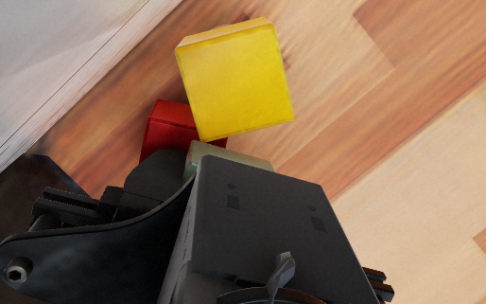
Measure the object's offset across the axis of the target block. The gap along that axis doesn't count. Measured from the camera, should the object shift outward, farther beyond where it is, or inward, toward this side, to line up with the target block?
Inward
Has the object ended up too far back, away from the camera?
Yes
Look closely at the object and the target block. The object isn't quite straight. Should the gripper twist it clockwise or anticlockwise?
anticlockwise
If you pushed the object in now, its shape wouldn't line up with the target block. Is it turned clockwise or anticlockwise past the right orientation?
It's turned clockwise past it.
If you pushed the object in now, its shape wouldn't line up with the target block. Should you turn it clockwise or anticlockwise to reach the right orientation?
Turn it anticlockwise.
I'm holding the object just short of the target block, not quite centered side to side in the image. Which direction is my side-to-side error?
Rightward.
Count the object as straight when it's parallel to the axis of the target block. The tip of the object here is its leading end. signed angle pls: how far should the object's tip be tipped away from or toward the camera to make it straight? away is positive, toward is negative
-5.8°
